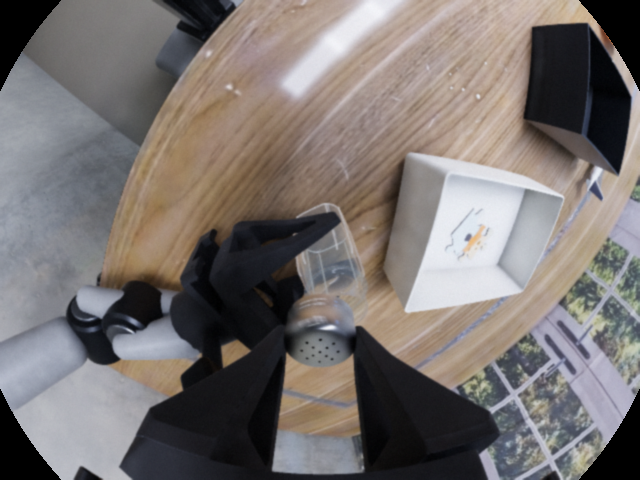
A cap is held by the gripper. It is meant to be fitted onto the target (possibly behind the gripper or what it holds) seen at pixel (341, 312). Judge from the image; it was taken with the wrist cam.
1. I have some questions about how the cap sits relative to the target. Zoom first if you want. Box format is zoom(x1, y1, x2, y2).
zoom(250, 210, 440, 400)
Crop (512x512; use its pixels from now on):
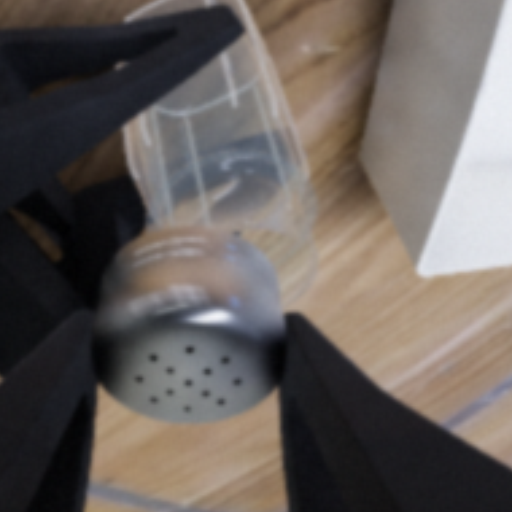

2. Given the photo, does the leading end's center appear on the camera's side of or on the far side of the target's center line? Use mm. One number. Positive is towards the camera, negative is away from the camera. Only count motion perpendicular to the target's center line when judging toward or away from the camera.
3.6

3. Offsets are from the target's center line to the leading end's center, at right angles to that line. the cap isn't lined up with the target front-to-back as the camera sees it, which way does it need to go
back, away from the camera

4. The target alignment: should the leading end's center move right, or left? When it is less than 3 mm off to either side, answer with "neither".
Right

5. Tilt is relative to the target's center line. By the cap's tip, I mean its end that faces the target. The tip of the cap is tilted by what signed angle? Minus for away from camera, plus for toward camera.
-6°

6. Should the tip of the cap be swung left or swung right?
It should be swung left.

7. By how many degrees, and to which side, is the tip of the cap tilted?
6° to the right

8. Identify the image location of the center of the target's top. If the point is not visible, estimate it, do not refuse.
(245, 275)

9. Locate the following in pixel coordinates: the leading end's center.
(190, 294)

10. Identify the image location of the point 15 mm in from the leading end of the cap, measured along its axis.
(189, 354)

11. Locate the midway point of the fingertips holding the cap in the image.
(189, 338)

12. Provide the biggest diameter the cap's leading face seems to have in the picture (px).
178

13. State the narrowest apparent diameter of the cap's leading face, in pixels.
126

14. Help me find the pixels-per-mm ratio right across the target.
5.1

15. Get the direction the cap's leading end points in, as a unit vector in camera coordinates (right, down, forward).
[0.01, -0.43, 0.90]

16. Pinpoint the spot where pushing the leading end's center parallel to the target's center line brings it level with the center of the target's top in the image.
(187, 273)

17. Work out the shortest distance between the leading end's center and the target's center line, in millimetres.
11.7
